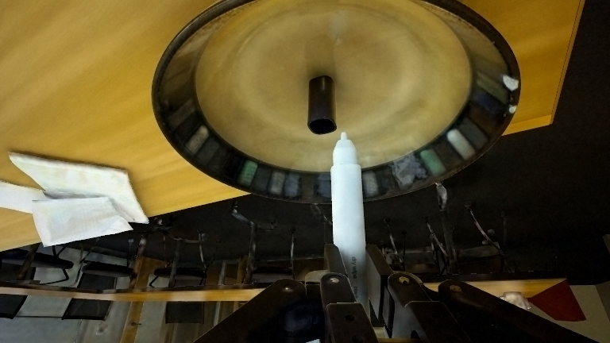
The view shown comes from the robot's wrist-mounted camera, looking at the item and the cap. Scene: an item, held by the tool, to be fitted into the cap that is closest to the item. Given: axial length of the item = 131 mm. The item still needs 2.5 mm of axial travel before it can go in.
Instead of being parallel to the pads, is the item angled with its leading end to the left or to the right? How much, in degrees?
0°

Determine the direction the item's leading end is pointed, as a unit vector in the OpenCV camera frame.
[0.00, -0.94, 0.34]

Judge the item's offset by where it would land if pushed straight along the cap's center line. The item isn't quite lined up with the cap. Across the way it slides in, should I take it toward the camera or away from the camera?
toward

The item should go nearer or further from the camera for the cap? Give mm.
Nearer, 4.3 mm.

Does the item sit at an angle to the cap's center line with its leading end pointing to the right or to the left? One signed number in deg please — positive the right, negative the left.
0

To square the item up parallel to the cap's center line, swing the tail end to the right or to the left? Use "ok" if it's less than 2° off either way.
ok

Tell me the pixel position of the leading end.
(343, 132)

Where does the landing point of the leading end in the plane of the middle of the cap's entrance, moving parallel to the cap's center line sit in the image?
(343, 129)

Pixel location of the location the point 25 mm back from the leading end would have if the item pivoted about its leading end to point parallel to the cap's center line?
(345, 166)

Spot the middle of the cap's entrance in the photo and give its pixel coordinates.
(322, 126)

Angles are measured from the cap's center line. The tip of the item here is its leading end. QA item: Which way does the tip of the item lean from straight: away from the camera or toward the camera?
The tip leans 7° toward the camera.
